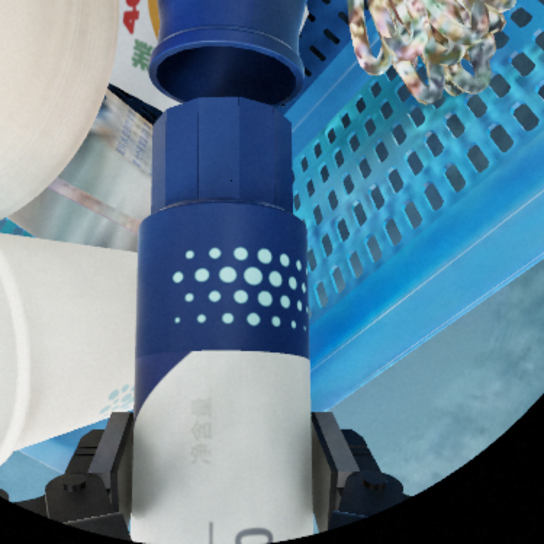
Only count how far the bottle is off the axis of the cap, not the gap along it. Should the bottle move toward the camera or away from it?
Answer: away
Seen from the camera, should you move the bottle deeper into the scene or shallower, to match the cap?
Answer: Deeper
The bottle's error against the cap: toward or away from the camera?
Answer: Toward
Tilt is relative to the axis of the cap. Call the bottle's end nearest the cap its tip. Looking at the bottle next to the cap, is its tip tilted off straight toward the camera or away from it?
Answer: Its tip is tilted off away from the camera.
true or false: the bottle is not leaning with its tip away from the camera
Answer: false
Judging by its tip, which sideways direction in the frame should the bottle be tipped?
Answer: Right
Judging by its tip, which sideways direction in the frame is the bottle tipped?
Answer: Left
